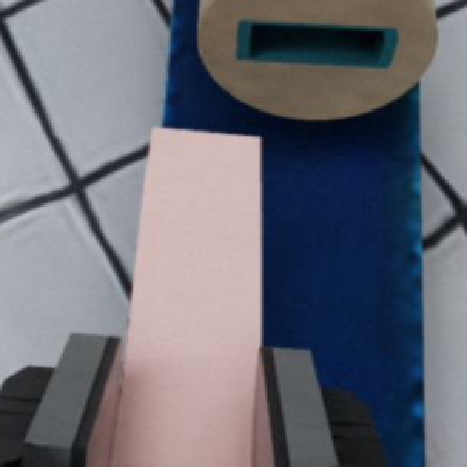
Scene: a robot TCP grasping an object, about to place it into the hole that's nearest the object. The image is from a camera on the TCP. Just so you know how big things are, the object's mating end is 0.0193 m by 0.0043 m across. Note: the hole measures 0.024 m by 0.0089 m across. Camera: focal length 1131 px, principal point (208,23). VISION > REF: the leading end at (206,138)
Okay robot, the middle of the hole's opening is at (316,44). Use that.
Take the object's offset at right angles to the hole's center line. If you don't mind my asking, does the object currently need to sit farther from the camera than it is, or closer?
closer
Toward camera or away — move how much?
5.2 mm toward the camera.
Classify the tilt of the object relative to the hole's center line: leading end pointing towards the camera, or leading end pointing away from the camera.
away
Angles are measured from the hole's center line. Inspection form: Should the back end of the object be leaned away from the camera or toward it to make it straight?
The back end should be leaned 3.8° away from the camera.
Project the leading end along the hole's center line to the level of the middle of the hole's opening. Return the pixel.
(212,61)
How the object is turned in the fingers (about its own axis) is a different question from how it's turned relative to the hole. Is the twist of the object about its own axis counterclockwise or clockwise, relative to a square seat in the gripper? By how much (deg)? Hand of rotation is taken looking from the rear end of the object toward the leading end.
0.0 deg
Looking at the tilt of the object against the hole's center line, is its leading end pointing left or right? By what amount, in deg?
0.1 deg left
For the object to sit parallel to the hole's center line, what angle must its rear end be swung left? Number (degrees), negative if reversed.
0.1
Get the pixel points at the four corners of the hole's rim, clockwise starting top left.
(251,23), (386,31), (379,64), (248,57)
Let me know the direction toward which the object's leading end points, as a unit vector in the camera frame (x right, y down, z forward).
[0.05, -0.66, 0.75]
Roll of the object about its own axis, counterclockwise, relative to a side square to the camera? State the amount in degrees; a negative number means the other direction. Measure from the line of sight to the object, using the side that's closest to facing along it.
0.1
